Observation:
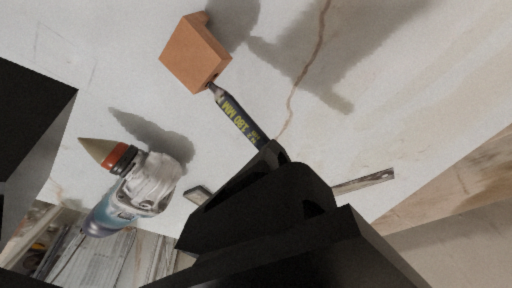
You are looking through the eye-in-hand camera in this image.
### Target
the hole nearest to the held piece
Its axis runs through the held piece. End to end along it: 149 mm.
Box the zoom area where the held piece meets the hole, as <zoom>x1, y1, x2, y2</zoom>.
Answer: <zoom>170, 40, 270, 140</zoom>
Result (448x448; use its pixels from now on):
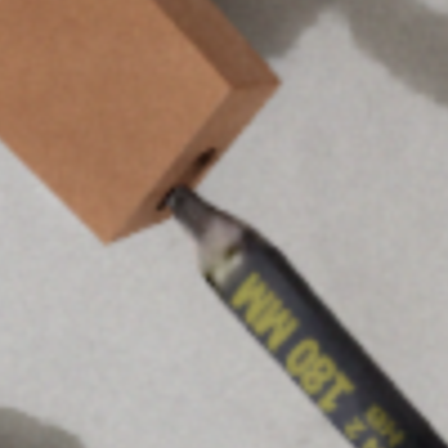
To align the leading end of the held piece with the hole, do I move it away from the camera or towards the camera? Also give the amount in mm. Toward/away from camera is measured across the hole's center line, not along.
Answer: Hard to tell from this view: probably between 7.0 mm towards and 8.0 mm away. I'd look again from closer, or from another side.
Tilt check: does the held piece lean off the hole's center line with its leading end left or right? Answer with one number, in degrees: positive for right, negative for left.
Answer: 2
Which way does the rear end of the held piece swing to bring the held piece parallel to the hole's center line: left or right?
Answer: right
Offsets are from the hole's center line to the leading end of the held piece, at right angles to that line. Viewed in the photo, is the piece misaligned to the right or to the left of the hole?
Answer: Left
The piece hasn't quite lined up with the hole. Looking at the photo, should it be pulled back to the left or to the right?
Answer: It should be pulled back to the right.
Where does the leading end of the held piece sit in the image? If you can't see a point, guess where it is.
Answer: [175, 193]
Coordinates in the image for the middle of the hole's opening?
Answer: [186, 179]
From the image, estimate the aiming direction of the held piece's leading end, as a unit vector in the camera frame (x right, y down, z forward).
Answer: [-0.66, -0.74, -0.15]
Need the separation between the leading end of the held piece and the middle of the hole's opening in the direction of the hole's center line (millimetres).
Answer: 0.9
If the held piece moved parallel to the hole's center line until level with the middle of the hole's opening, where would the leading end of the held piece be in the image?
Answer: [171, 189]
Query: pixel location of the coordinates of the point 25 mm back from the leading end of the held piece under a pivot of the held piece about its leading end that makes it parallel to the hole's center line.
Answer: [280, 303]
